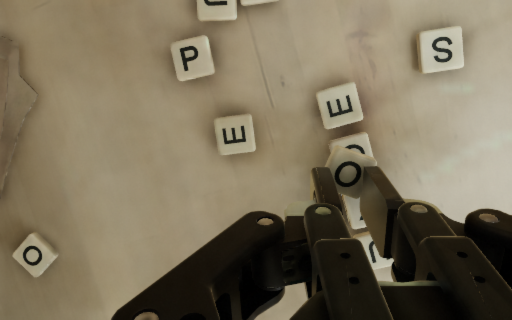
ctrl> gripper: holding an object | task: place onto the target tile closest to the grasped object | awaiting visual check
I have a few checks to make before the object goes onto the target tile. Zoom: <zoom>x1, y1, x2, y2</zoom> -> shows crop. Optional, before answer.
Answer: <zoom>260, 80, 400, 220</zoom>
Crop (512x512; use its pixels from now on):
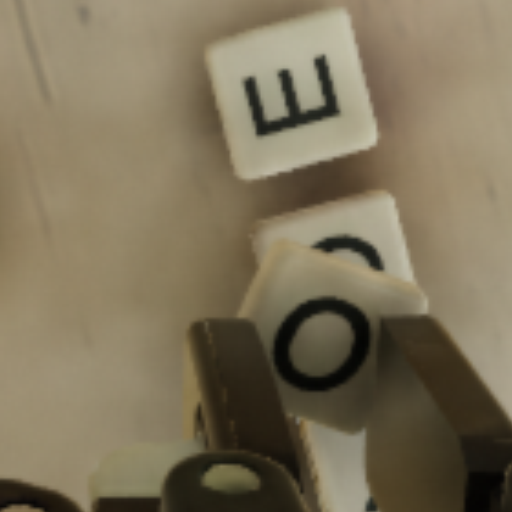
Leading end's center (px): (314, 331)
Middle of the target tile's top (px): (338, 276)
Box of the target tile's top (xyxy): [249, 187, 428, 363]
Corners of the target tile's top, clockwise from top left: (249, 226), (392, 187), (428, 327), (285, 363)
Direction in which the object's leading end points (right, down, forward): [-0.02, -0.38, 0.93]
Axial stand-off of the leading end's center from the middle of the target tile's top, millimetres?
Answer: Hard to tell from nearly end-on: probably 7 to 28 mm. A look from the side would help.
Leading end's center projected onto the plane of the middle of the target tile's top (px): (294, 300)
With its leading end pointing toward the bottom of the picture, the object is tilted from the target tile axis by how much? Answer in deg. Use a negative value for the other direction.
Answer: -14
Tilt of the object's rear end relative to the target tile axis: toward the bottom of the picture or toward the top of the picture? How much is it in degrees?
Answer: 14° down
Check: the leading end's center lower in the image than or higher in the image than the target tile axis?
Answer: Lower
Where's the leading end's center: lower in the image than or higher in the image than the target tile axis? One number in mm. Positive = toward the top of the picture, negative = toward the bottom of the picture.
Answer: -3.3
